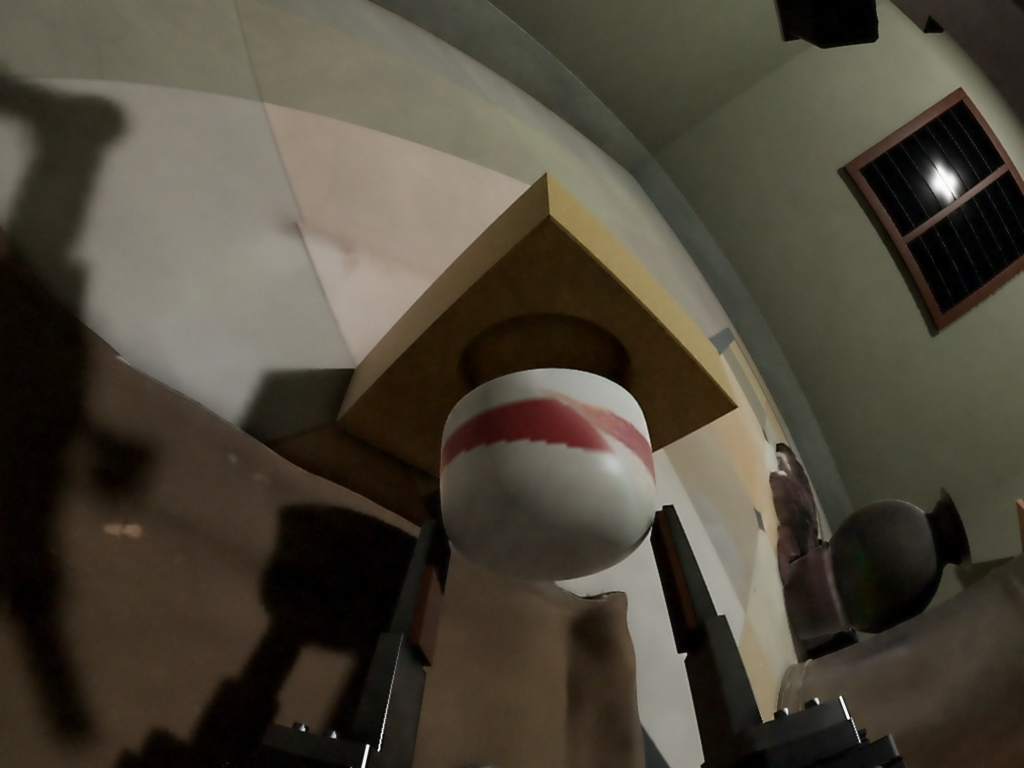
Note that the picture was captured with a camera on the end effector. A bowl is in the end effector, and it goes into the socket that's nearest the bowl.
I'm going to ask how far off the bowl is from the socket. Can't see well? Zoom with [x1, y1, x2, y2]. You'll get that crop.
[240, 210, 660, 630]
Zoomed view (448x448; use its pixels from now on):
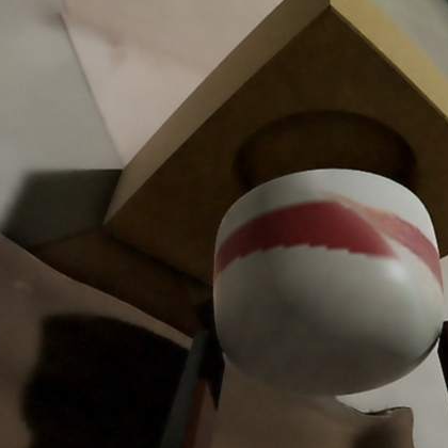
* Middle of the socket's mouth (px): [324, 185]
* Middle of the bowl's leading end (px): [324, 244]
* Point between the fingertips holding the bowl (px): [330, 345]
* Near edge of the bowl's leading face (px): [324, 167]
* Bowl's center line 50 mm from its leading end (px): [333, 375]
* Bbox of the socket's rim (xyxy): [229, 109, 419, 242]
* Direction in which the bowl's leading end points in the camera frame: [-0.01, -0.72, 0.69]
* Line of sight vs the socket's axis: 47°
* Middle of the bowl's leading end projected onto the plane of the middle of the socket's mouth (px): [324, 179]
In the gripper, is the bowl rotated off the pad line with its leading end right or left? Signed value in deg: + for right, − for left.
-1
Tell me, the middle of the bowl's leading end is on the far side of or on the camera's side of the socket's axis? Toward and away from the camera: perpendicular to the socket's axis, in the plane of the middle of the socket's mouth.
Camera's side
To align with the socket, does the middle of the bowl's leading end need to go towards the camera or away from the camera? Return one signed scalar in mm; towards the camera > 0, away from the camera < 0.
-3.3
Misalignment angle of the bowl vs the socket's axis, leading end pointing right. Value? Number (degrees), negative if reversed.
-3
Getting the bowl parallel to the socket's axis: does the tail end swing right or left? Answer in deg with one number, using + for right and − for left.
-3
